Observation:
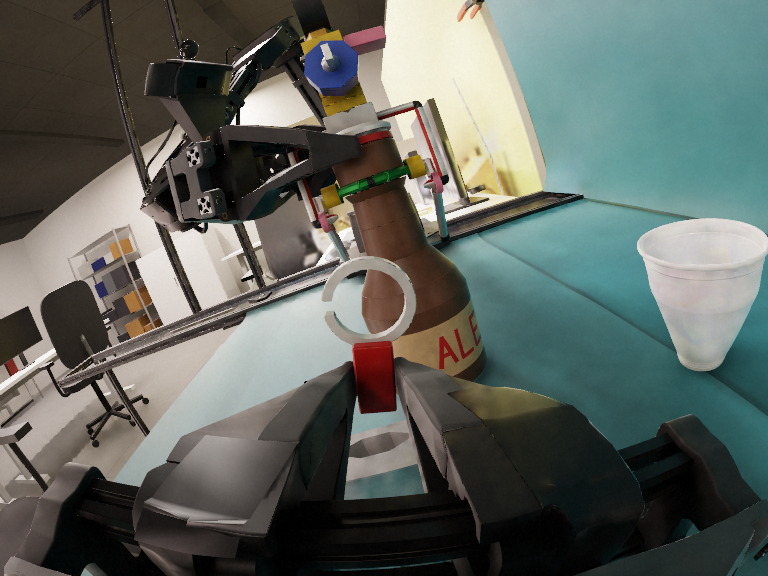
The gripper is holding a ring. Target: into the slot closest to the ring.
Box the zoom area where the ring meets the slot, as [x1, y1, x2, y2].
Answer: [200, 200, 560, 560]
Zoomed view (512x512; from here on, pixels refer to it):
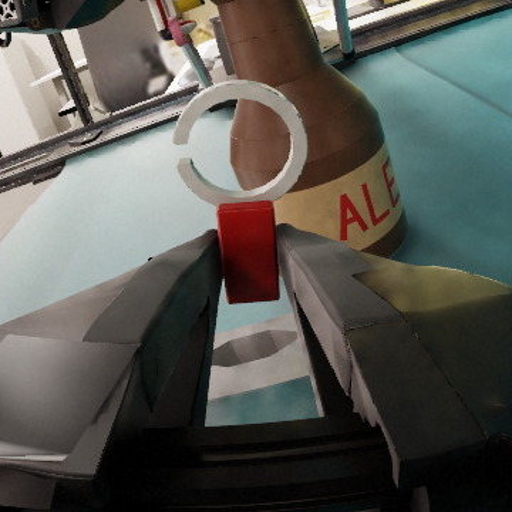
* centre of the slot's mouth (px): [249, 348]
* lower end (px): [253, 292]
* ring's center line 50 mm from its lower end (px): [237, 114]
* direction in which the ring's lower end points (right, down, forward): [0.07, 0.95, 0.31]
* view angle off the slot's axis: 52.1°
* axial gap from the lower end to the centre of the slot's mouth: 18.6 mm
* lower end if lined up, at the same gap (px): [225, 300]
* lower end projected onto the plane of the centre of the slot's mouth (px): [275, 341]
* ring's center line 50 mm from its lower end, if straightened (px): [182, 124]
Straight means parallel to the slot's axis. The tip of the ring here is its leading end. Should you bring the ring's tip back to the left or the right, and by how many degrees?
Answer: The right, 14.3°
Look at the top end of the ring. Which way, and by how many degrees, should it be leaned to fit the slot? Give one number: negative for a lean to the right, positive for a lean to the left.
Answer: +14.3°
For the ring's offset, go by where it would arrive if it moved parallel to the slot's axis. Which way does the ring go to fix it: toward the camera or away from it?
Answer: Away from the camera, 2.2 mm.
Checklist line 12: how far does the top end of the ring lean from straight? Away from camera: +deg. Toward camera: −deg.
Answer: -5.6°
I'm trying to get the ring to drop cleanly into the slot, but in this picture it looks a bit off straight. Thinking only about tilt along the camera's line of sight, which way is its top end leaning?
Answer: Toward the camera
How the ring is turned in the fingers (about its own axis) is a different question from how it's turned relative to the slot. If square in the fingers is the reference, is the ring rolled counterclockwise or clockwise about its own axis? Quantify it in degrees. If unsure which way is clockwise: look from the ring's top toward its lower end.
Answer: clockwise, 0.5°
